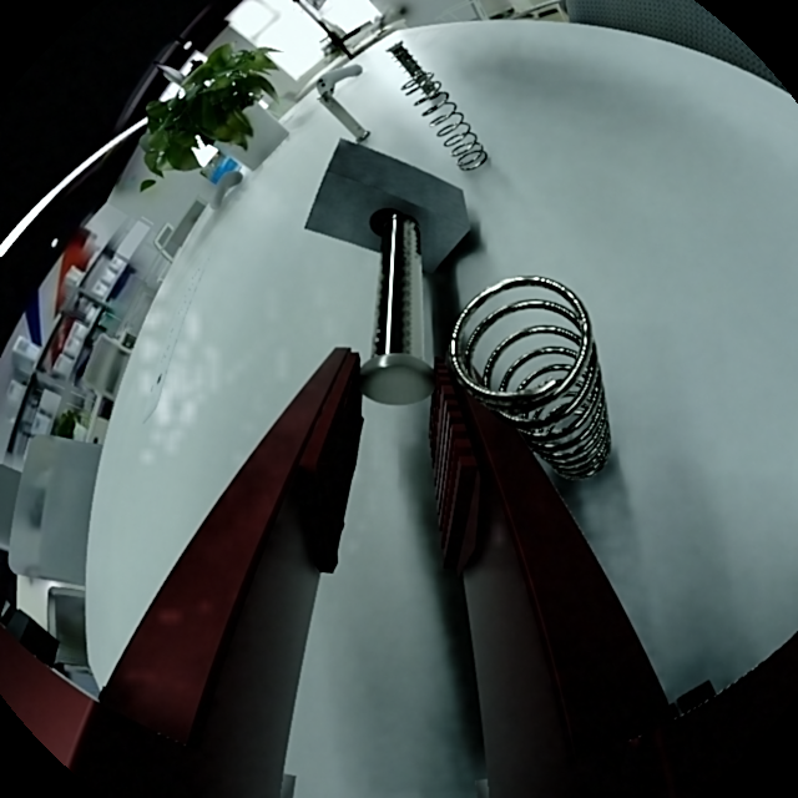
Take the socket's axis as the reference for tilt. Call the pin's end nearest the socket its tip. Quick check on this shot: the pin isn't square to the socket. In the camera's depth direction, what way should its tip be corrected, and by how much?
Toward the camera, 5°

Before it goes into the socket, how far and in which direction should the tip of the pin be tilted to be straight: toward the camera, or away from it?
5° toward the camera

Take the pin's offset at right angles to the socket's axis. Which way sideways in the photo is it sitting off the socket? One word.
right

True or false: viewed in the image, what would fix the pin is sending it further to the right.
False

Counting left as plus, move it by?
4.2 mm
